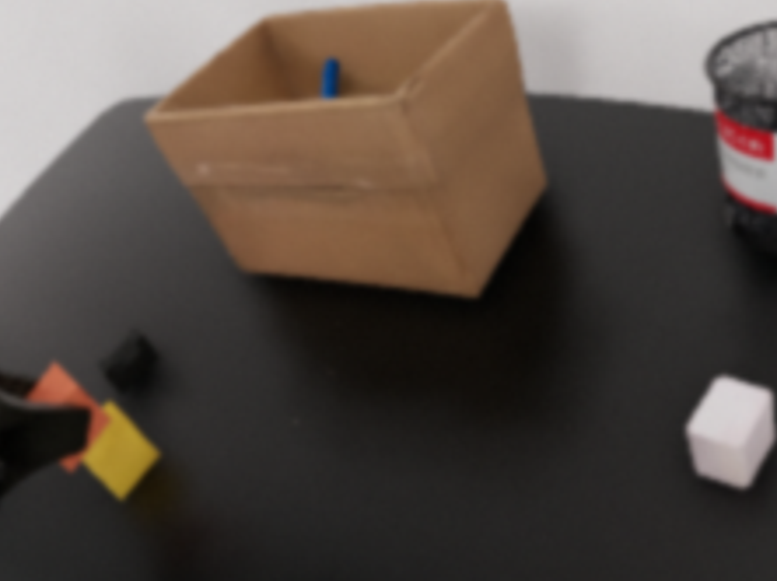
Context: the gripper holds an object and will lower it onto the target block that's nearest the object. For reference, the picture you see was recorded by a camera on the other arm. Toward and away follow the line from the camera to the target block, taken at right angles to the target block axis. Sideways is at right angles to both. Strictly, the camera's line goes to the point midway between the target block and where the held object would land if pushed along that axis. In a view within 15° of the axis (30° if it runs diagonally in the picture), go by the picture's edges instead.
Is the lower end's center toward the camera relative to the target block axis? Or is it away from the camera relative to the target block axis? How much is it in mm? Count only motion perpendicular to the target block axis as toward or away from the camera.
Hard to tell from this view: probably between 15.0 mm toward and 2.0 mm away. I'd look again from closer, or from another side.
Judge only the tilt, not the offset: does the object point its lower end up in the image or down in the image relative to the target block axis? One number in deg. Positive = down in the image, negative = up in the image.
-3
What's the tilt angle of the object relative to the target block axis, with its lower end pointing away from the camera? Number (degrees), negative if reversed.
5
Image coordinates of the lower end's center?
(80, 433)
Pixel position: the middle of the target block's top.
(99, 433)
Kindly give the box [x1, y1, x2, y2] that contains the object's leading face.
[49, 396, 112, 472]
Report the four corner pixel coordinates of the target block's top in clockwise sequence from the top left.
(109, 399), (131, 421), (90, 470), (69, 445)
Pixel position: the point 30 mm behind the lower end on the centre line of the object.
(48, 403)
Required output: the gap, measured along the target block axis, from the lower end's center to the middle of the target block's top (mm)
17.4 mm
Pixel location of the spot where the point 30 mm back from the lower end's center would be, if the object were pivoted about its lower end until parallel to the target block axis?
(48, 399)
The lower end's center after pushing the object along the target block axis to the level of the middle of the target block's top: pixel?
(98, 452)
